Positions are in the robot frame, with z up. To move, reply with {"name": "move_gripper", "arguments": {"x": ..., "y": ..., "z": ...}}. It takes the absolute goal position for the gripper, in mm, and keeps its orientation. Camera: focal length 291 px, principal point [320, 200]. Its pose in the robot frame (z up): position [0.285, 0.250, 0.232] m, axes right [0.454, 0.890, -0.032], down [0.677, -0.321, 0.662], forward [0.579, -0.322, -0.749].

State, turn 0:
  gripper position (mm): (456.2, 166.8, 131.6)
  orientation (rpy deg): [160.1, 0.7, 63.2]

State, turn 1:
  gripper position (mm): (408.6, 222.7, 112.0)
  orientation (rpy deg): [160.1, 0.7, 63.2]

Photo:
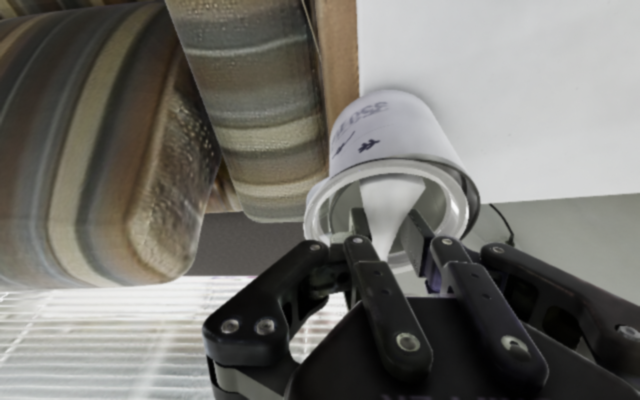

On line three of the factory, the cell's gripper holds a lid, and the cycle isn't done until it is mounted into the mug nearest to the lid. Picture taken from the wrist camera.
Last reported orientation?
[160.1, 0.7, 63.2]

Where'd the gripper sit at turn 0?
(456.2, 166.8, 131.6)

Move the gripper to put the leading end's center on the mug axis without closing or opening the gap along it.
{"name": "move_gripper", "arguments": {"x": 419.5, "y": 232.6, "z": 112.0}}

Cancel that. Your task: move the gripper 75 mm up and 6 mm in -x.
{"name": "move_gripper", "arguments": {"x": 402.6, "y": 222.7, "z": 187.0}}
